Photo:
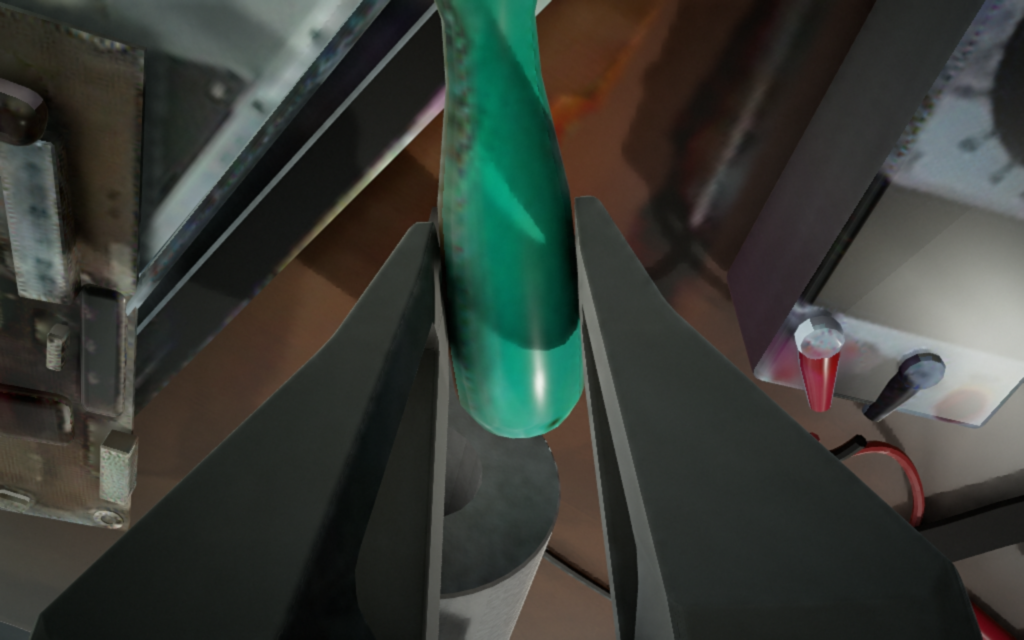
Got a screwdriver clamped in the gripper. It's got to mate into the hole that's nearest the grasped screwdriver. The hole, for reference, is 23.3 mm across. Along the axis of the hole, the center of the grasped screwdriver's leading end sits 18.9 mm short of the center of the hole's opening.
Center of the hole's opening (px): [417, 465]
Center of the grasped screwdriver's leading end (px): [521, 410]
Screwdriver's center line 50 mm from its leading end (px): [499, 123]
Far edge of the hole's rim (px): [432, 419]
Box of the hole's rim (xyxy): [349, 417, 482, 519]
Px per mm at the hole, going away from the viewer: 4.4
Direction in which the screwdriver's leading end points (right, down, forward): [0.07, 0.81, 0.58]
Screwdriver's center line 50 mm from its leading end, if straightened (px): [606, 143]
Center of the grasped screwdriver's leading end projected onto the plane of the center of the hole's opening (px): [498, 482]
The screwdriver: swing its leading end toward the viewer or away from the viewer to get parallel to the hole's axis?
Away
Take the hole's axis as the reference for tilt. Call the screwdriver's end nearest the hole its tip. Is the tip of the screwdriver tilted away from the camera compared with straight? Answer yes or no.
no
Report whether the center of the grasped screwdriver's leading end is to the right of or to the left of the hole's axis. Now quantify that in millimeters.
Right, 14.7 mm
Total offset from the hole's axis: 14.7 mm
